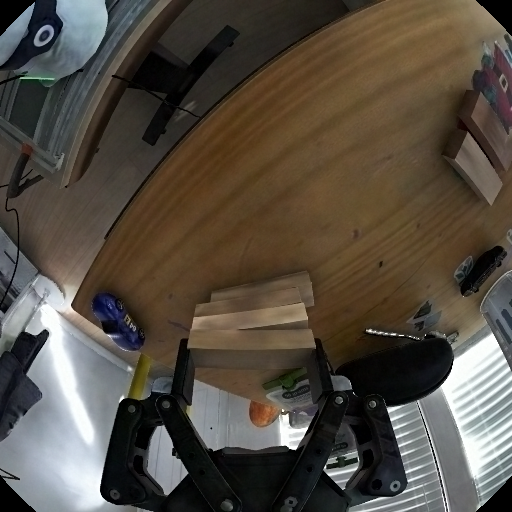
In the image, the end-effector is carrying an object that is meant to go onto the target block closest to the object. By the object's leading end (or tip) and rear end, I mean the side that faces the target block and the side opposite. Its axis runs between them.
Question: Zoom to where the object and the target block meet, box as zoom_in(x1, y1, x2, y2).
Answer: zoom_in(150, 240, 350, 440)
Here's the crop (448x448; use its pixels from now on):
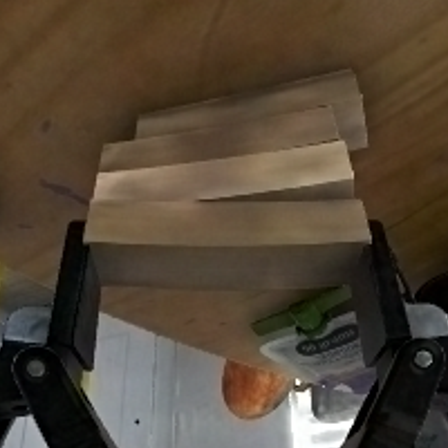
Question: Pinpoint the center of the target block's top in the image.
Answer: (225, 222)
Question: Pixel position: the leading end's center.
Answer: (226, 227)
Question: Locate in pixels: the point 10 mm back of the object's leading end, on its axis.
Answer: (227, 256)
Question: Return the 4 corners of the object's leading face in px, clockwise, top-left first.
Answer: (90, 197), (361, 198), (345, 246), (103, 246)
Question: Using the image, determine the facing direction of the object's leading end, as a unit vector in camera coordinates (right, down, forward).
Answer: [-0.04, -0.55, 0.83]
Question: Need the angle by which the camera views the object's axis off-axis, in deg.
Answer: 54 deg
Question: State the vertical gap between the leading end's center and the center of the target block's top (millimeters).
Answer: 1.9 mm
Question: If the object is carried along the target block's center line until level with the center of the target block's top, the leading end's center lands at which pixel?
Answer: (226, 222)
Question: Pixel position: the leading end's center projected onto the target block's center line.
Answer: (225, 227)
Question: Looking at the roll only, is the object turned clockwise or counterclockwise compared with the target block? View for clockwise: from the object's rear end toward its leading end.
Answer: clockwise
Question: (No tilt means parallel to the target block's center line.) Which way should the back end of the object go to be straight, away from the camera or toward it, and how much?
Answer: Away from the camera, 2 degrees.
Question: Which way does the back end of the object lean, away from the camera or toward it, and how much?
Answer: Toward the camera, 2 degrees.
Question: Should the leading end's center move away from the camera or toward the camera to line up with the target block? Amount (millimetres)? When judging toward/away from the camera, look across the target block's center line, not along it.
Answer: away, 0.2 mm
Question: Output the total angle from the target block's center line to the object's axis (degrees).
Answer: 2 deg
